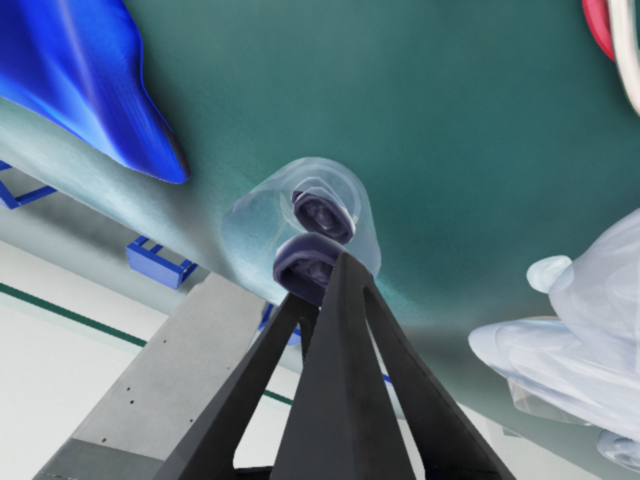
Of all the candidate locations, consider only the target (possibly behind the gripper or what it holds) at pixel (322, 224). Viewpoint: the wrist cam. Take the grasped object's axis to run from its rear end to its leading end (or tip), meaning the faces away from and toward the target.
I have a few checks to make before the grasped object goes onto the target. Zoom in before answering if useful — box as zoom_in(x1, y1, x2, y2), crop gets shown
zoom_in(250, 130, 470, 350)
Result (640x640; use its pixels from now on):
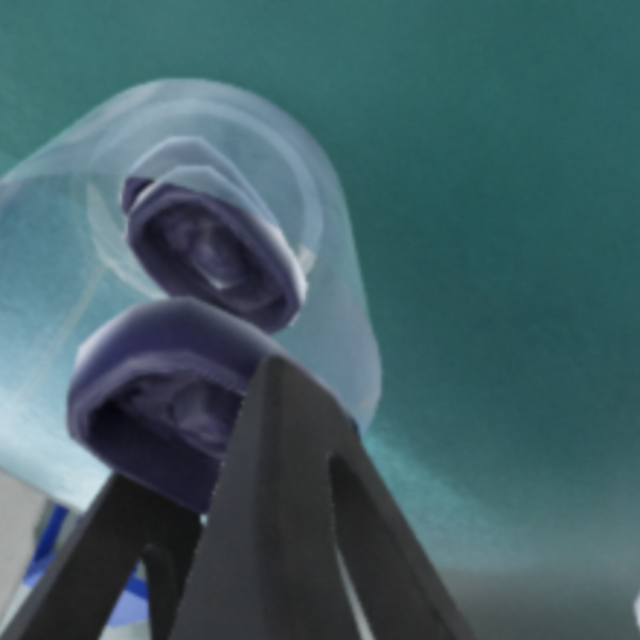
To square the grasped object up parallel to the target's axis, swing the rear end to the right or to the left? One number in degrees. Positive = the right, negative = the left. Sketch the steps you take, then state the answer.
Leading end at (222, 393)
10 mm back along its center line: (221, 443)
If it were straight, that would be at (208, 442)
The difference has a component of 12.8 px to the right
At about 6.37 px/mm, that's 12.8 / 6.37 = 2.0 mm
Its rear end leans asin(2.0 / 10) = 12° that way, so its leading end points to the left
=> -12
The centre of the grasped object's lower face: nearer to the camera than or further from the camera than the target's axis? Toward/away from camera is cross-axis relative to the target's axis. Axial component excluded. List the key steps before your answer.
Leading end at (222, 393), target at (212, 276)
Gap along the axis ≈ 47.0 mm
Pushed straight on, it lands at (266, 236)
Its miss has a component of 53.8 px nearer to the camera
Scale that way ≈ 3.3 px/mm
Offset = 53.8 / 3.3 = 16.3 mm
=> Nearer
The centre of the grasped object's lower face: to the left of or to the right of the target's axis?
Right
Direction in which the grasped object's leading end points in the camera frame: [0.03, -0.69, 0.72]
